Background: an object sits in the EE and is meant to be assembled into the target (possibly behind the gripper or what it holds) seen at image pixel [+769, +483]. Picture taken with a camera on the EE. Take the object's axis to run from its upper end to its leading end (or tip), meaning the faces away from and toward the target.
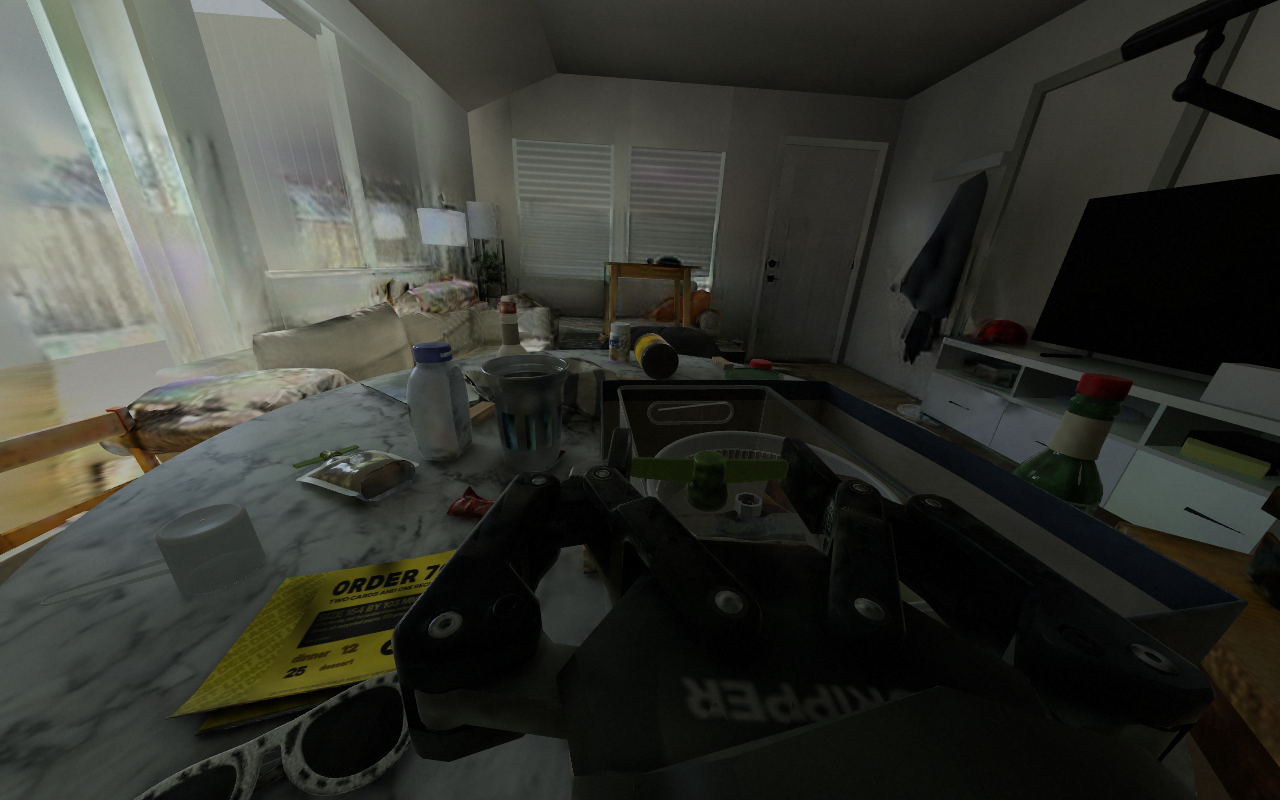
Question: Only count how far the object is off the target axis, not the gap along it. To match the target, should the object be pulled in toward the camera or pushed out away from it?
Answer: Pushed out

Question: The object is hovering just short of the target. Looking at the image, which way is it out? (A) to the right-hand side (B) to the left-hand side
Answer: B
